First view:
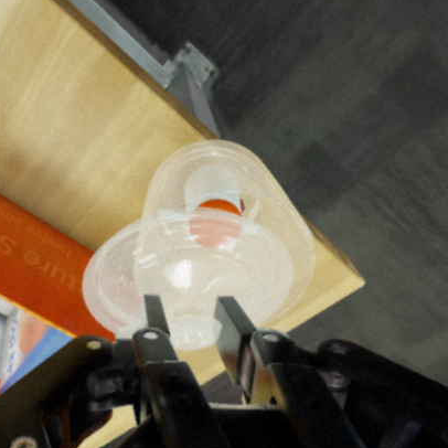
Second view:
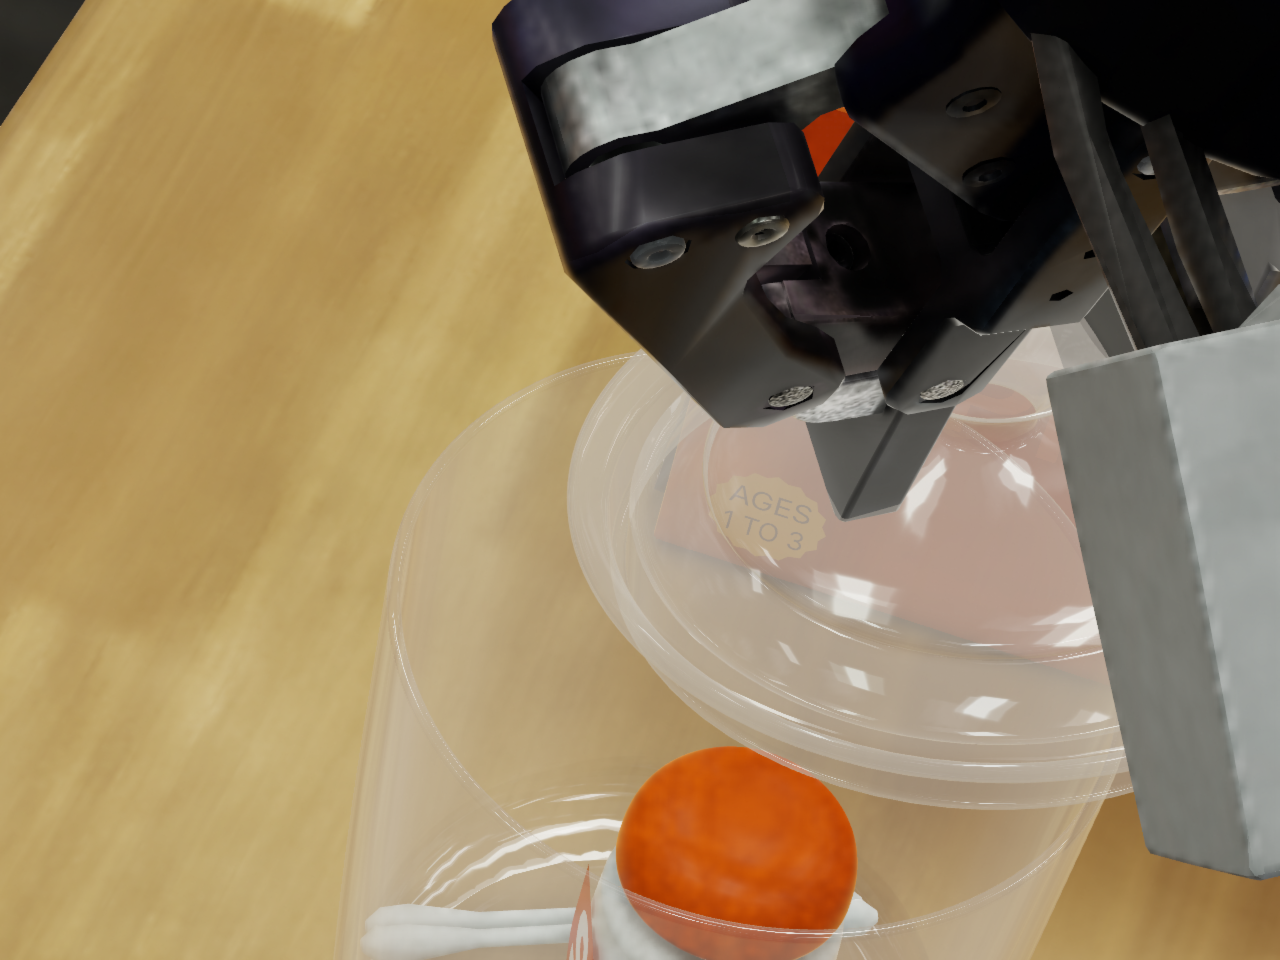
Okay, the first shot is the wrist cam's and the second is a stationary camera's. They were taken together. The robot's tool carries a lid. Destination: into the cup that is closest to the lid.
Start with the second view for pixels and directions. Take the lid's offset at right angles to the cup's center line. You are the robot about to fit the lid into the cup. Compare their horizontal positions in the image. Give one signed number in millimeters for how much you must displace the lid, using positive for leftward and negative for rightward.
+21 mm
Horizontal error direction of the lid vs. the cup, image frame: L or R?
R
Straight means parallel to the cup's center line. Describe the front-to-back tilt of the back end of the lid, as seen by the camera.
Leaning away from the camera
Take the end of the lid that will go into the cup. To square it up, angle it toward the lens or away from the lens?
Away from the lens
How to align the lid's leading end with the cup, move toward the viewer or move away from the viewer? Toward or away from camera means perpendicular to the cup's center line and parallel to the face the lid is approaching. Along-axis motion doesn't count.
toward
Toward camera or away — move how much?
6 mm toward the camera.
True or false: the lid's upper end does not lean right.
true
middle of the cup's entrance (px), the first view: (220, 272)
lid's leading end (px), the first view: (182, 276)
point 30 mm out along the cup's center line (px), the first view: (228, 311)
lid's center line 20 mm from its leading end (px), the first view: (186, 309)
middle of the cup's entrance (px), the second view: (763, 627)
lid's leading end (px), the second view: (969, 567)
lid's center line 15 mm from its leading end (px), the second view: (977, 466)
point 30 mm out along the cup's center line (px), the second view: (814, 461)
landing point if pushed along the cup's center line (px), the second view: (941, 644)
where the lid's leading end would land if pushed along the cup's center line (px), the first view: (181, 259)
